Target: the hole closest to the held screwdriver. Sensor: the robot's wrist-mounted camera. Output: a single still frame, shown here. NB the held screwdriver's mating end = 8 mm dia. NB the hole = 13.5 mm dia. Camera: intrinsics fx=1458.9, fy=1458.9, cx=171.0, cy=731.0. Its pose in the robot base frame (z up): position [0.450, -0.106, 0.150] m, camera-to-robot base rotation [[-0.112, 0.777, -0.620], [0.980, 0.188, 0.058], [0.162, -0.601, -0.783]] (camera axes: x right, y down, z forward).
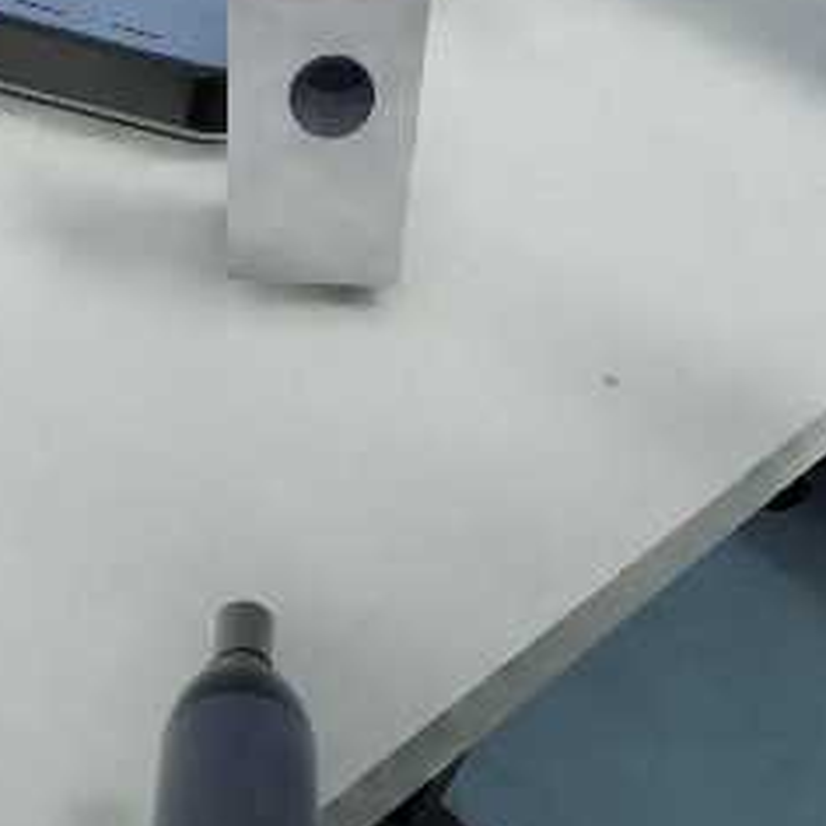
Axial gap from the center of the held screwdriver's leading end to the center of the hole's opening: 0.1057 m
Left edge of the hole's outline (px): (288, 94)

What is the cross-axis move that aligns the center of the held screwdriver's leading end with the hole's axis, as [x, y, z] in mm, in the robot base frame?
[0.0, 3.4, 8.3]
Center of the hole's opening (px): (331, 97)

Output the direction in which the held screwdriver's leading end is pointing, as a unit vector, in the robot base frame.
[-0.97, 0.00, -0.25]

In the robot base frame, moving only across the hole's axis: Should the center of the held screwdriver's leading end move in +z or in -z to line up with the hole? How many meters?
+z, 0.0083 m
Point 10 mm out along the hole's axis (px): (328, 131)
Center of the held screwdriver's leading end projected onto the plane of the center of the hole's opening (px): (298, 142)
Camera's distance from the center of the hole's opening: 24.9 cm
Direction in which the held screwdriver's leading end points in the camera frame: [0.07, -0.60, 0.80]

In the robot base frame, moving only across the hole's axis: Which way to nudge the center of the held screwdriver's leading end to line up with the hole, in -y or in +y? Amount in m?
+y, 0.0034 m

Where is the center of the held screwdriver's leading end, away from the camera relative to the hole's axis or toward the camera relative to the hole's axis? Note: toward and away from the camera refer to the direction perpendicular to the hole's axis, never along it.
Away

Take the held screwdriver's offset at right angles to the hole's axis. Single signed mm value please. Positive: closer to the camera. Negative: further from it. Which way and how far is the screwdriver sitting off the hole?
-7.7
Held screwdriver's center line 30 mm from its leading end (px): (236, 791)
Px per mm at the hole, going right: 6.4
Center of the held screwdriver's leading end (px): (244, 626)

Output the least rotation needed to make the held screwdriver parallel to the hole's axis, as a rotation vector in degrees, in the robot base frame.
[0, 15, 0]

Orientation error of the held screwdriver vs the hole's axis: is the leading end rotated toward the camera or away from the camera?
Away

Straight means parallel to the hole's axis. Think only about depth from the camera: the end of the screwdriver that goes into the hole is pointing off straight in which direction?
Away from the camera
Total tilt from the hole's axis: 15°
